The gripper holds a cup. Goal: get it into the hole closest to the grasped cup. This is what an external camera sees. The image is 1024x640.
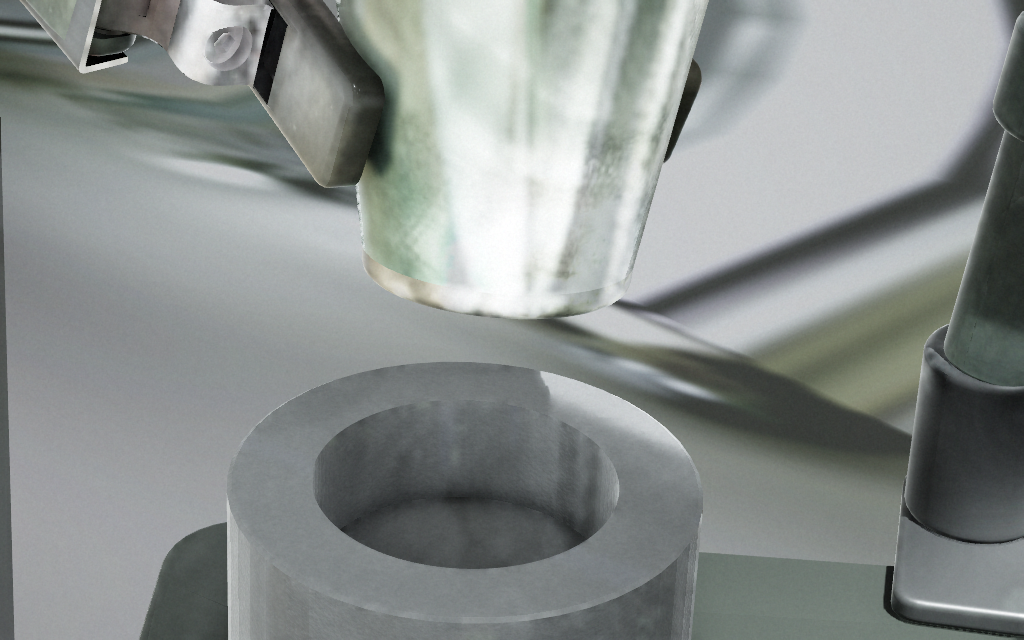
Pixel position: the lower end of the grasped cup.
(495, 278)
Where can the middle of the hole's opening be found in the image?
(465, 480)
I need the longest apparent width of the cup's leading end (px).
267 px
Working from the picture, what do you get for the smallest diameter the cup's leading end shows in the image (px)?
82 px
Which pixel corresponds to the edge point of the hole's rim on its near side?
(461, 568)
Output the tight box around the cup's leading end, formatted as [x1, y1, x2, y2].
[362, 237, 628, 322]
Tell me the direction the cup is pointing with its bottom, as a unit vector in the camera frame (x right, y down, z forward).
[-0.09, 0.94, 0.32]
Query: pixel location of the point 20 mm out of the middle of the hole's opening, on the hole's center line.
(469, 383)
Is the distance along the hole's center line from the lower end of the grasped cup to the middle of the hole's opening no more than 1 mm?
no
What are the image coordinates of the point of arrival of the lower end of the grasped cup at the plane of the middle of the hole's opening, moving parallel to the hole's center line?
(488, 439)
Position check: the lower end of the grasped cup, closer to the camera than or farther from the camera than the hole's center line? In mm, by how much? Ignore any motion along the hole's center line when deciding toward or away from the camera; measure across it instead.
farther, 13.8 mm
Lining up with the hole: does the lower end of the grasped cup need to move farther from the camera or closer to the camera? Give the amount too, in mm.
closer, 13.8 mm
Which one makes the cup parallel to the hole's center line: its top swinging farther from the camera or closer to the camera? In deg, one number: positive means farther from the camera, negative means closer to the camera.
-11
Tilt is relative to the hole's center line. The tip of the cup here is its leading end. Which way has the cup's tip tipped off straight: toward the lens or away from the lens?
Toward the lens, by 11°.
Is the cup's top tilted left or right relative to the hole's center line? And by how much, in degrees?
right, 2°
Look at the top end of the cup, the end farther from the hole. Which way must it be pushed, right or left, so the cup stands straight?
Left
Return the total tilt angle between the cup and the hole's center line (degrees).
11°
